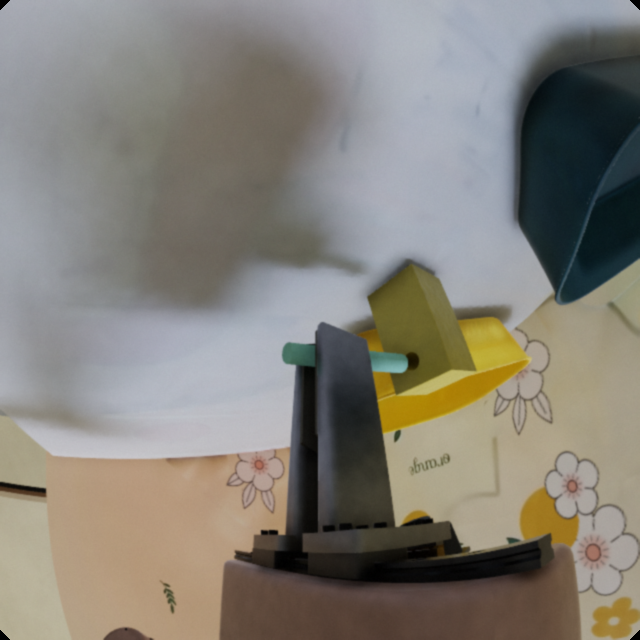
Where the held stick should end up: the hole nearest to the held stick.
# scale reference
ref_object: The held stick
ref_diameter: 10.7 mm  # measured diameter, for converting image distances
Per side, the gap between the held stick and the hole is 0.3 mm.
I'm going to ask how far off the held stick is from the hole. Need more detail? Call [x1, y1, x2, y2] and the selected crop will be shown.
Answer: [350, 310, 450, 410]
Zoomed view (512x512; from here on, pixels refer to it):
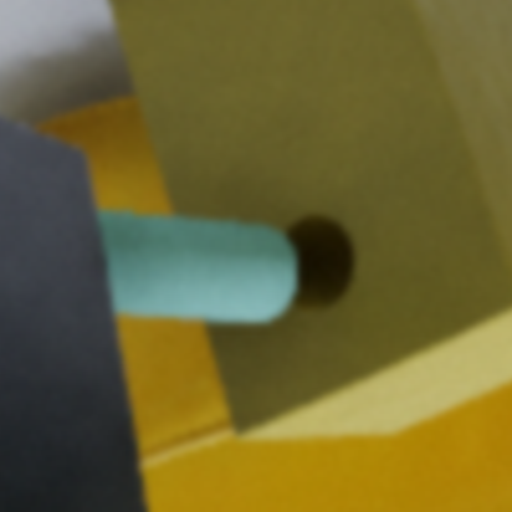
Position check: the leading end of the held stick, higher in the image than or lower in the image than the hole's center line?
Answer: lower
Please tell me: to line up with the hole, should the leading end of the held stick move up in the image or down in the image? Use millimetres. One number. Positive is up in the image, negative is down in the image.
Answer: +2
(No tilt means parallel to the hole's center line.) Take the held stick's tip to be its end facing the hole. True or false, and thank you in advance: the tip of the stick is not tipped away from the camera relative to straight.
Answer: True
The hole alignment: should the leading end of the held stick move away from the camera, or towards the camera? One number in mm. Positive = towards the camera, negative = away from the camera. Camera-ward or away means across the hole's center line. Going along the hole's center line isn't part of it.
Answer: -2
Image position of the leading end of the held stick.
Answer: (261,274)
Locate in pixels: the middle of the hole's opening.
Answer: (313,263)
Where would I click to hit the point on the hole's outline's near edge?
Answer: (354,267)
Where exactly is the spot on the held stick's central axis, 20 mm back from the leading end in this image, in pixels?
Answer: (136,264)
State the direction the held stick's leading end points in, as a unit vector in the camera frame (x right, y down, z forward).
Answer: [0.82, 0.15, 0.56]
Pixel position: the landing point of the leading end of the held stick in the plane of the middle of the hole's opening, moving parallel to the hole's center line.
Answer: (326,280)
